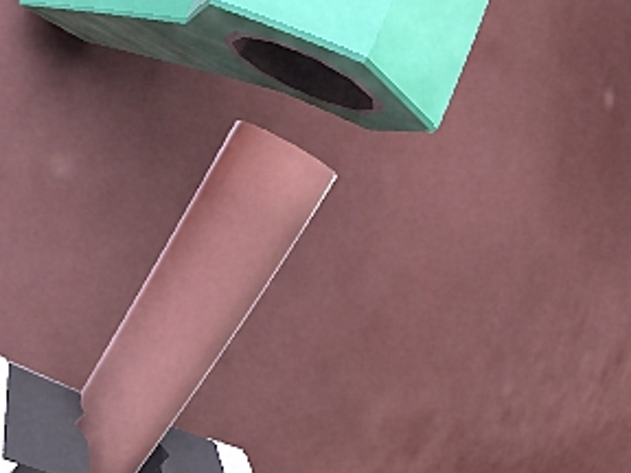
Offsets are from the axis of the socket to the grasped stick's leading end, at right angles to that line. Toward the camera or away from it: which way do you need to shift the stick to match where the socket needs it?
Away

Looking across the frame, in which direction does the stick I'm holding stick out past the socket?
To the right.

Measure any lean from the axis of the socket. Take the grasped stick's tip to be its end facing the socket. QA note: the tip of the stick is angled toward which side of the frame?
Right
